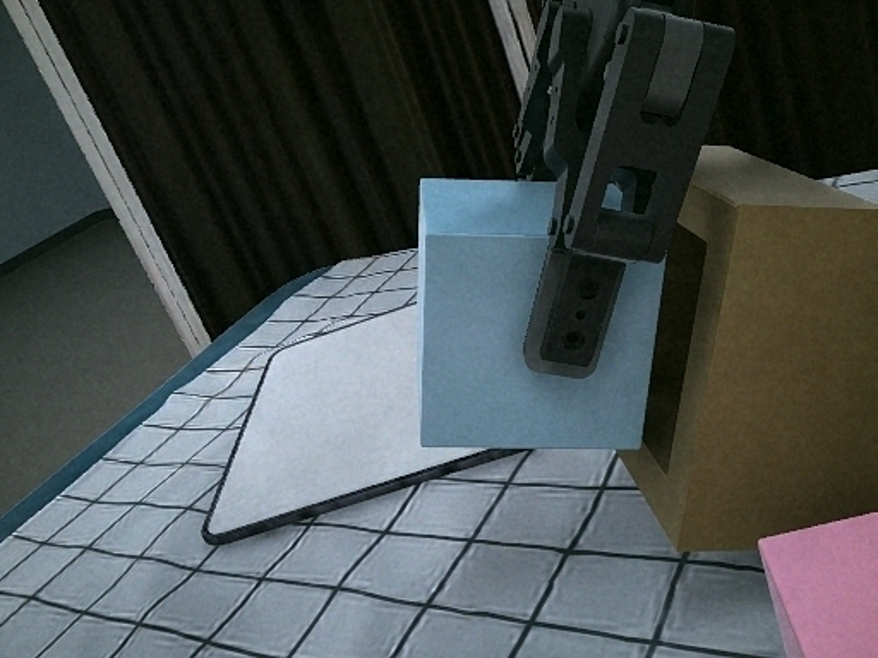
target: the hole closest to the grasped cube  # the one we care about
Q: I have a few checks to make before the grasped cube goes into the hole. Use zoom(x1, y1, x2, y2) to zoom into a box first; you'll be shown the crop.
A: zoom(300, 60, 800, 560)
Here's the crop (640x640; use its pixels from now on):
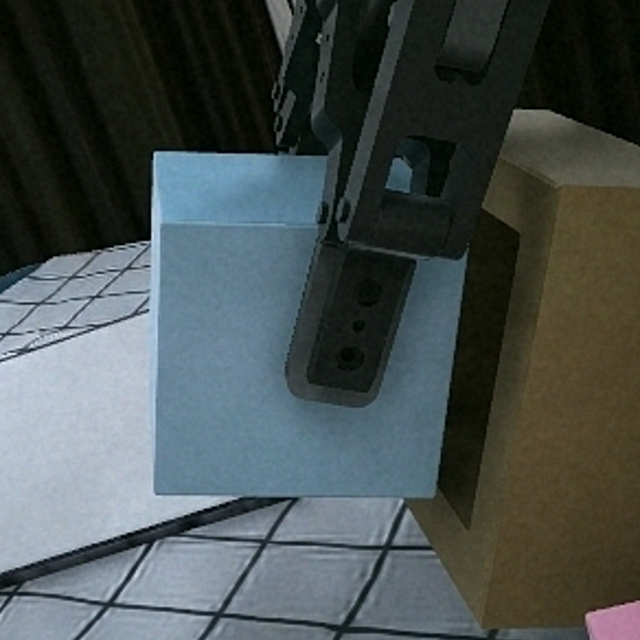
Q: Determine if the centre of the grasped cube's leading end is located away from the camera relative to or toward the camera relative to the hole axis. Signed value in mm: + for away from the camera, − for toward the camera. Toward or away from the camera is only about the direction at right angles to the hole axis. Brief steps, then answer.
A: Leading end at [419, 317], hole at [441, 334]
Gap along the axis ≈ 5.5 mm
Pushed straight in, it lands at [439, 317]
Its miss has a component of 1.9 px away from the camera
Scale that way ≈ 1.32 px/mm
Offset = 1.9 / 1.32 = 1.4 mm
Final answer: +1.4
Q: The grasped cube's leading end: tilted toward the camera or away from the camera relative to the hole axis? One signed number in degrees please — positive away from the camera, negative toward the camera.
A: -4
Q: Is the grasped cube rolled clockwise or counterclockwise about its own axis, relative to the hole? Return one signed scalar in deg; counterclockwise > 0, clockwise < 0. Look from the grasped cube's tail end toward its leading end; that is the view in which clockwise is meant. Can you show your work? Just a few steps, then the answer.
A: Across its leading end, its midline runs from [405, 436] to [435, 187]
Matched to the hole, that would run from [406, 437] to [434, 186]
So it's rolled about 2° clockwise
Final answer: -2
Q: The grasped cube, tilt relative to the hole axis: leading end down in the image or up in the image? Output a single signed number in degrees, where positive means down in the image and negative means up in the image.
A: 0
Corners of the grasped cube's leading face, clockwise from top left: [403, 155], [475, 227], [437, 501], [378, 383]
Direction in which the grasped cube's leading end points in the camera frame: [1.00, 0.01, 0.05]
